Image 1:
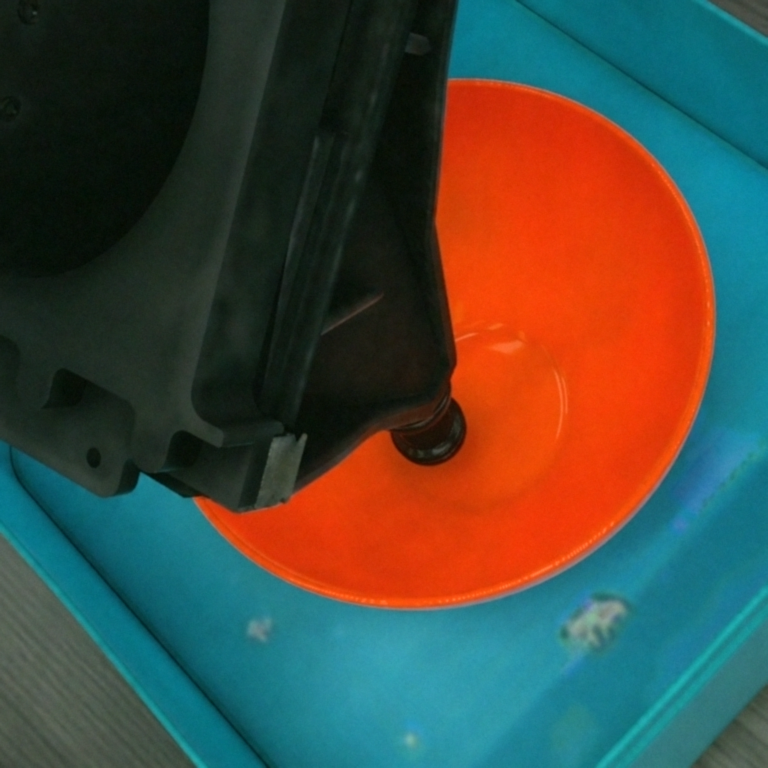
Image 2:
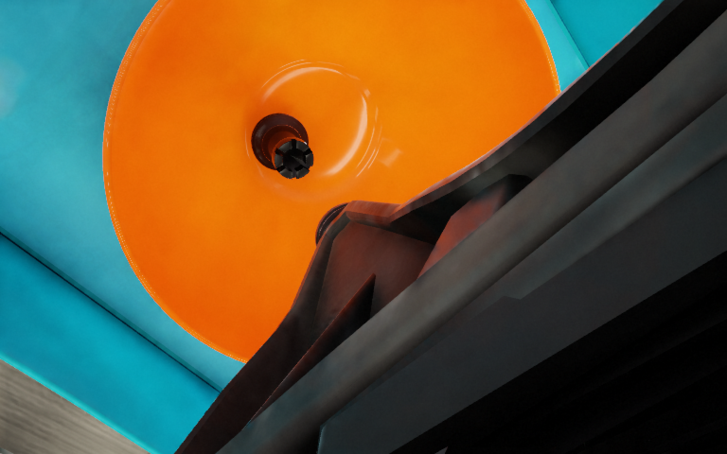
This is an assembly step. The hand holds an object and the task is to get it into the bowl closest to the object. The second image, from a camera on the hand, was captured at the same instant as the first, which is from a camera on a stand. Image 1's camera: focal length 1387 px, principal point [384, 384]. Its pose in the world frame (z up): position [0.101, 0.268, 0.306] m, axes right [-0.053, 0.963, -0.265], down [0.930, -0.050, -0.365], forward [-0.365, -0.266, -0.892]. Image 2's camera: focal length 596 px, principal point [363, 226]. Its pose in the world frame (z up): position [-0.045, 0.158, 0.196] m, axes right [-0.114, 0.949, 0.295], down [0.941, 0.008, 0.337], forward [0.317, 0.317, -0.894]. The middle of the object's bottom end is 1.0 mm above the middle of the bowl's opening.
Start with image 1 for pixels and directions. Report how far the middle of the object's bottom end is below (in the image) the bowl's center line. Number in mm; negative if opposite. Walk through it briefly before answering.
Leading end at [409, 395], bowl at [420, 323]
Gap along the axis ≈ 1.0 mm
Pushed straight in, it lands at [410, 397]
Its miss has a component of 72.8 px down in the image
Scale that way ≈ 4.68 px/mm
Offset = 72.8 / 4.68 = 15.6 mm
Answer: 15.6
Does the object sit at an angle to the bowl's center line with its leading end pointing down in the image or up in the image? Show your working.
Leading end at [409, 395]
10 mm back along its center line: [397, 372]
If it were straight, that would be at [395, 376]
The difference has a component of 3.6 px up in the image
At about 4.93 px/mm, that's 3.6 / 4.93 = 0.7 mm
Its tail end leans asin(0.7 / 10) = 4° that way, so its leading end points down in the image
Answer: Down
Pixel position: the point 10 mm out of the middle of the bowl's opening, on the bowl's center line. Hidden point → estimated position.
[407, 302]
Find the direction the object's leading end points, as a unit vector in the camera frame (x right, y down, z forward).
[0.24, 0.43, 0.87]
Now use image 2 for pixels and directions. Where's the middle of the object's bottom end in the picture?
[348, 235]
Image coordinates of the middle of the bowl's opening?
[359, 172]
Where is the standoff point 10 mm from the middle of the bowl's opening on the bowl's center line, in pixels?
[371, 184]
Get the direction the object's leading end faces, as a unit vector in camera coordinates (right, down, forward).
[-0.32, -0.27, 0.91]
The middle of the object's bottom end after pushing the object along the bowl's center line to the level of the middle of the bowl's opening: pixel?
[347, 233]
